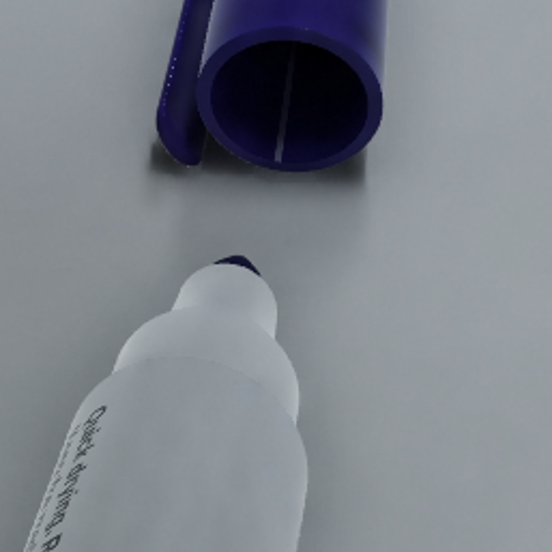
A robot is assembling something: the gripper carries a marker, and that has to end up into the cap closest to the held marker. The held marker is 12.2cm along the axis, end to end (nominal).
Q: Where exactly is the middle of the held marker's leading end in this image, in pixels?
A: [238, 264]
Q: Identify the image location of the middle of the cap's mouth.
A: [289, 103]
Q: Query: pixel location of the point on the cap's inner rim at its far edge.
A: [280, 162]
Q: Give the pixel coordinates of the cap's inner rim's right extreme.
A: [368, 114]
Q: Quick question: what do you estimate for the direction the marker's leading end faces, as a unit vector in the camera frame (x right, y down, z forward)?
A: [0.15, -0.28, 0.95]
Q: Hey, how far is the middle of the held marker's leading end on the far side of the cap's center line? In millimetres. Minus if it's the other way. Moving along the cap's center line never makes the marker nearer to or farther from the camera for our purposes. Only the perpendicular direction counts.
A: 0.9
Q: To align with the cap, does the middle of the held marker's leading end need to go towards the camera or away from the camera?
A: towards
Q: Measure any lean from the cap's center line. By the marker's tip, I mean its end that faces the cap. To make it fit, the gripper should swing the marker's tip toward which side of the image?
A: Left
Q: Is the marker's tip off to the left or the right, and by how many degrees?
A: The right, 3°
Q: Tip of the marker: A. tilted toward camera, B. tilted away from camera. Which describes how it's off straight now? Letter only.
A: B
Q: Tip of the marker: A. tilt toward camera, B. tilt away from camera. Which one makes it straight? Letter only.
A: A
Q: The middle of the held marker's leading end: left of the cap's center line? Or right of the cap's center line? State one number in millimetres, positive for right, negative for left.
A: -2.2
